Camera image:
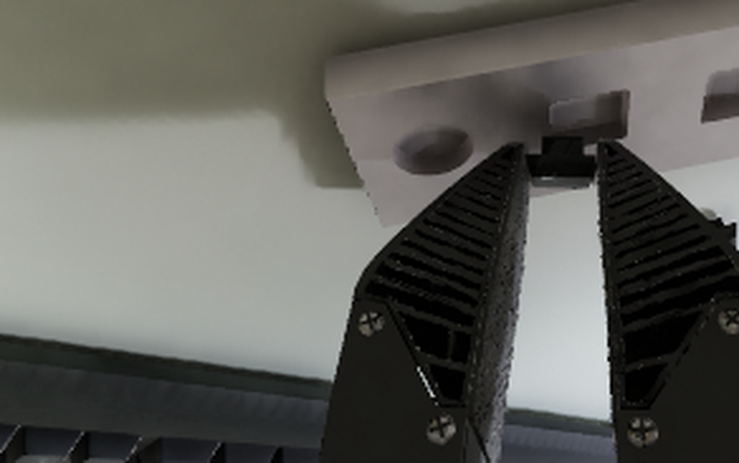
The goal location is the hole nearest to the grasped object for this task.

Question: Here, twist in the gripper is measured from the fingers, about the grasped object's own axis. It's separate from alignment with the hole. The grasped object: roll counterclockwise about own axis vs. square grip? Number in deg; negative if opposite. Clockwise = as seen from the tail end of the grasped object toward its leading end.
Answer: -6
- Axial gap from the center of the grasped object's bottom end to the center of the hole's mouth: 4.3 mm
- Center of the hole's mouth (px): [589, 121]
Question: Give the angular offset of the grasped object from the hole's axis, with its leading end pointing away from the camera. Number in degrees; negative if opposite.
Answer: -20
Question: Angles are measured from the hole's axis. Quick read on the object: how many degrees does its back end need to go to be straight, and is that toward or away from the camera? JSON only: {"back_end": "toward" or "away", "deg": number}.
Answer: {"back_end": "toward", "deg": 20}
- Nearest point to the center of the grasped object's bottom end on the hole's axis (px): [594, 135]
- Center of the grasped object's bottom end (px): [562, 141]
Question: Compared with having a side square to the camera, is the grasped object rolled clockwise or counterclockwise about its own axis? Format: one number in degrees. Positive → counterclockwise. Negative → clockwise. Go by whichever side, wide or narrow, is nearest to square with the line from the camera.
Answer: -1
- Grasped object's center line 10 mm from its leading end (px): [561, 182]
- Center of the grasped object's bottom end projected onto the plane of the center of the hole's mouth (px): [558, 128]
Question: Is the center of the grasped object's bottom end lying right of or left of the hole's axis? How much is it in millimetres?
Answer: Left, 7.8 mm
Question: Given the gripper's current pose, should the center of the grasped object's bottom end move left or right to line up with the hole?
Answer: Right
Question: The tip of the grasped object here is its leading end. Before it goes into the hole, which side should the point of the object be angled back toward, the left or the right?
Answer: It should be angled back toward the left.
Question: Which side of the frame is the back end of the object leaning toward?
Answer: Left
